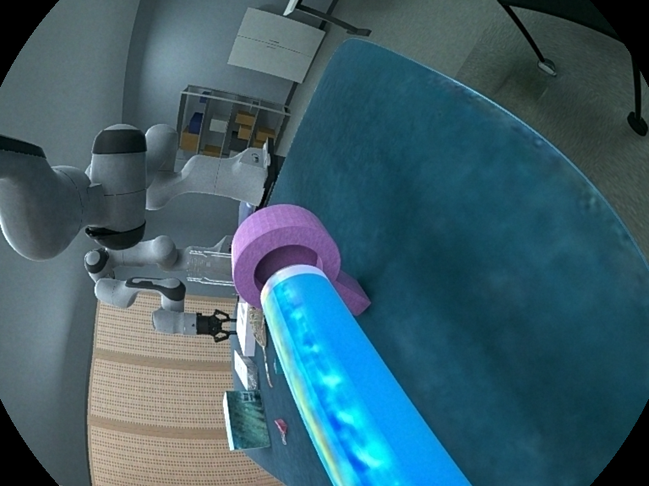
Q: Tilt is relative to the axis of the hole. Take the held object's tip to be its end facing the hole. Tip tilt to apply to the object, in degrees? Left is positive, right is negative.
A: -3.8°
